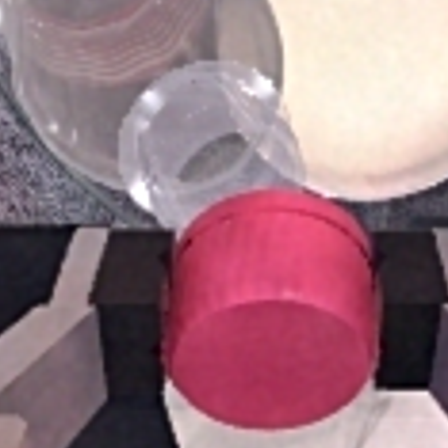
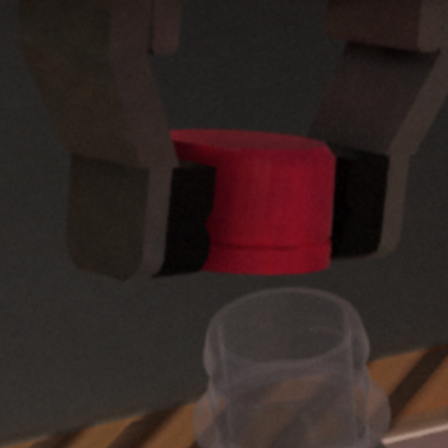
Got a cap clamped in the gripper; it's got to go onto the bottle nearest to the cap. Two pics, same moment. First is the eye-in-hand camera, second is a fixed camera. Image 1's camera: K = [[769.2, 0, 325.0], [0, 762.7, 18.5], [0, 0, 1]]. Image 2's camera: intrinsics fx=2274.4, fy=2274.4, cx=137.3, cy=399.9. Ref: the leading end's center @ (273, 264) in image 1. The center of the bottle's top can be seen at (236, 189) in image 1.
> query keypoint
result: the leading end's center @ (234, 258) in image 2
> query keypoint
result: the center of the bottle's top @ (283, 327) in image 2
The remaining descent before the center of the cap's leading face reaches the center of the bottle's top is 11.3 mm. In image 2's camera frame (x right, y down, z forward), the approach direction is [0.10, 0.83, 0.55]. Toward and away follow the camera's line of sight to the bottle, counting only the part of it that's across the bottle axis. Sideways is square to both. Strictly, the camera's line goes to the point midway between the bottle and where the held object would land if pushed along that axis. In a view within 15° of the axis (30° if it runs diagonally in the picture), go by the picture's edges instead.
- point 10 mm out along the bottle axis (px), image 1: (255, 220)
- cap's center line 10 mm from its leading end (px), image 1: (272, 314)
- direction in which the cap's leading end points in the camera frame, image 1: [-0.05, -0.47, 0.88]
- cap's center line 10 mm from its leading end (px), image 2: (238, 196)
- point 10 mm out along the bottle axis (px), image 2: (279, 274)
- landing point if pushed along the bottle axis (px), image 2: (239, 317)
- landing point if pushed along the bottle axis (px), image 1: (250, 226)
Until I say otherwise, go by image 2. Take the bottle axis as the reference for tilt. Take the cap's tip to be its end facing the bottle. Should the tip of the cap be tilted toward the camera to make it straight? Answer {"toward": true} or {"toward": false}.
{"toward": false}
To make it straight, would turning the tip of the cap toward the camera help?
No
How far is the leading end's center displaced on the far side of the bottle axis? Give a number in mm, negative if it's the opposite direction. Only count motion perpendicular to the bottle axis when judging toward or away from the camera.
4.3
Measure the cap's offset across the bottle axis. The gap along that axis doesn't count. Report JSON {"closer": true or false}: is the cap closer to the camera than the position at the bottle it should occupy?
{"closer": false}
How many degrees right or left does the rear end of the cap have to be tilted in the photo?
9° left.
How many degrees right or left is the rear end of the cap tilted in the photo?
9° right.
